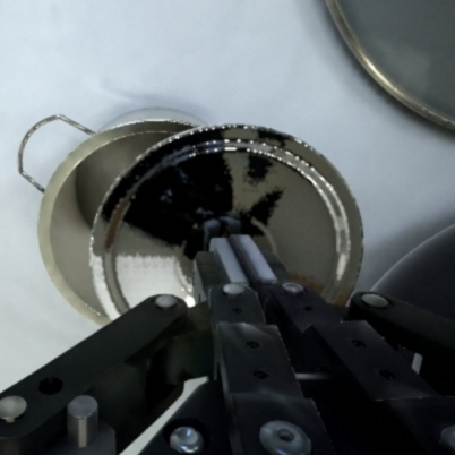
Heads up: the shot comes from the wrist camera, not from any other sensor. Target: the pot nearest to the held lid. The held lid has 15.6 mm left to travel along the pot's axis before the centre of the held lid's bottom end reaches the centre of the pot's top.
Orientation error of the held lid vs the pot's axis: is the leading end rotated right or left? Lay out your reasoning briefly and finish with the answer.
Leading end at [223, 257]
10 mm back along its center line: [228, 269]
If it were straight, that would be at [227, 269]
The difference has a component of 1.6 px right
At about 2.88 px/mm, that's 1.6 / 2.88 = 0.6 mm
Its tail end leans asin(0.6 / 10) = 3° that way, so its leading end points left
=> left

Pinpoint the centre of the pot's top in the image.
[155, 239]

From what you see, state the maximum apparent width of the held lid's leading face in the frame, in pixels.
273 px

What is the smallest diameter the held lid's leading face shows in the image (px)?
244 px

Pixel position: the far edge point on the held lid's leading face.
[237, 368]

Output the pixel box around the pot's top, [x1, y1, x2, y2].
[38, 118, 278, 340]

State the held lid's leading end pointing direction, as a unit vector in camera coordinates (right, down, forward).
[0.04, -0.31, 0.95]

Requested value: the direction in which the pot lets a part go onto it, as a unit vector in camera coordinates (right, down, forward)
[0.09, -0.34, 0.94]

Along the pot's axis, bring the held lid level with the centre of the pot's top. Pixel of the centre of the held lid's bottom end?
[218, 239]

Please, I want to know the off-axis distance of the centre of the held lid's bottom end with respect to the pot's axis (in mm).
25.3 mm
